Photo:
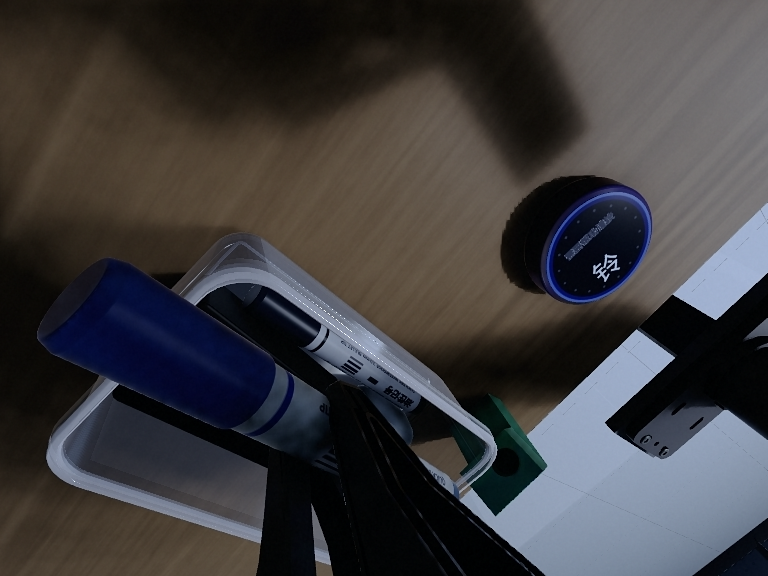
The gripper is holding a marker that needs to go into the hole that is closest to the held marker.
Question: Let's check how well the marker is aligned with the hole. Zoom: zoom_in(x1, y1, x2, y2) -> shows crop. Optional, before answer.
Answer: zoom_in(400, 400, 550, 550)
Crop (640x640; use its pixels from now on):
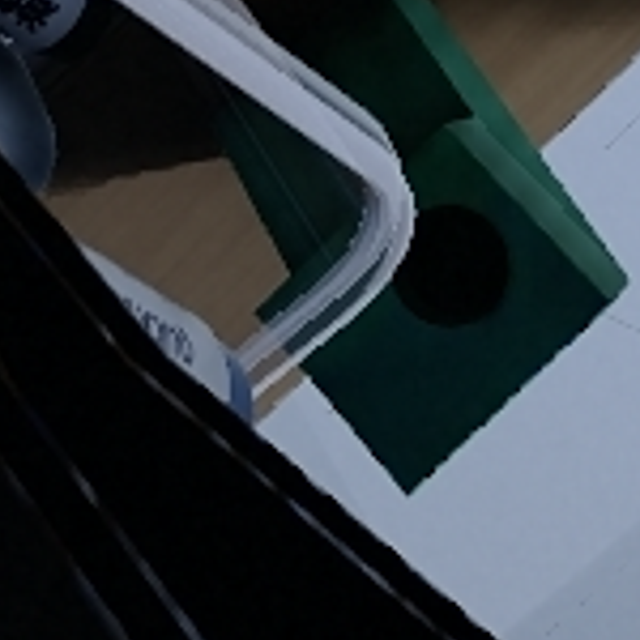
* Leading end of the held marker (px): x=182, y=421
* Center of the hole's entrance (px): x=448, y=265
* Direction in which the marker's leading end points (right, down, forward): [0.52, 0.55, 0.65]
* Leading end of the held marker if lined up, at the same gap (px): x=215, y=409
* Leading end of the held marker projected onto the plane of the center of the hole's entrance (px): x=426, y=274
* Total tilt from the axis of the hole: 23°
